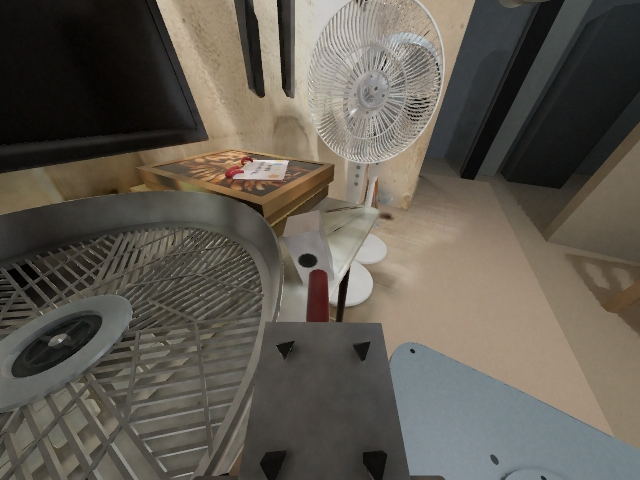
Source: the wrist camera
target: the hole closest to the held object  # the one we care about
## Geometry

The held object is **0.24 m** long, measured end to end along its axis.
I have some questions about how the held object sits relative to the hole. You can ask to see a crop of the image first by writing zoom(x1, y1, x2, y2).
zoom(290, 240, 390, 340)
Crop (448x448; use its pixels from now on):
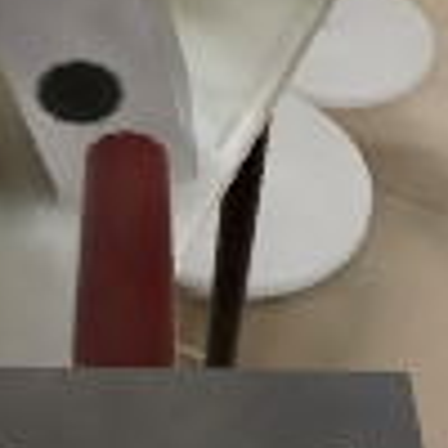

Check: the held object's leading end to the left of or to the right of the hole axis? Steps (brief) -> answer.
Leading end at (125, 149), hole at (79, 93)
Gap along the axis ≈ 19.1 mm
Pushed straight in, it lands at (125, 94)
Its miss has a component of 46.0 px to the right
Scale that way ≈ 3.85 px/mm
Offset = 46.0 / 3.85 = 11.9 mm
Answer: Right

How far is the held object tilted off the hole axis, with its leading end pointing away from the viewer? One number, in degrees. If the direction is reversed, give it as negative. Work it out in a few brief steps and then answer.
If it were straight, the held object would be seen about 47° from end-on
It's seen about 49° from end-on
Its rear end leans 49 - 47 = 2° away from the viewer, so its leading end points toward the viewer
Answer: -2

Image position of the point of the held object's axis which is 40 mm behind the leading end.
(124, 298)

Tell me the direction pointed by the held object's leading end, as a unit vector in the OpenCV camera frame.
[0.00, -0.62, 0.78]
